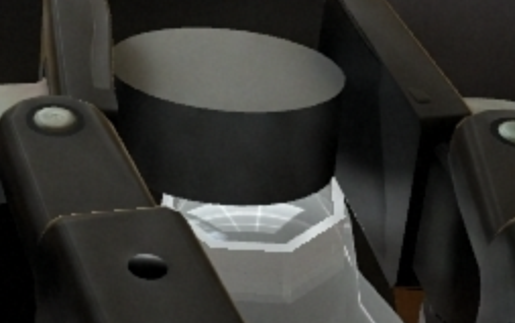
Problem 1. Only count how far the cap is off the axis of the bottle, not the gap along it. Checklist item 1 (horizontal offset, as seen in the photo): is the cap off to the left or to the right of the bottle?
Left
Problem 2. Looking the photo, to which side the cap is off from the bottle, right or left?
Left
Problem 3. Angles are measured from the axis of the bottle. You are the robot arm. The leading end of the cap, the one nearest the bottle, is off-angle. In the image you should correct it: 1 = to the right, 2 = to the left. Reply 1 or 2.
1
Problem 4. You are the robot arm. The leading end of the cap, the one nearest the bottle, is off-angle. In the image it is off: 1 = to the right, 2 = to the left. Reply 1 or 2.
2
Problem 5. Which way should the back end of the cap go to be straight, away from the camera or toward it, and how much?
Toward the camera, 15 degrees.
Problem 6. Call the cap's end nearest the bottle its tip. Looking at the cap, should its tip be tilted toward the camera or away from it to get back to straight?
away
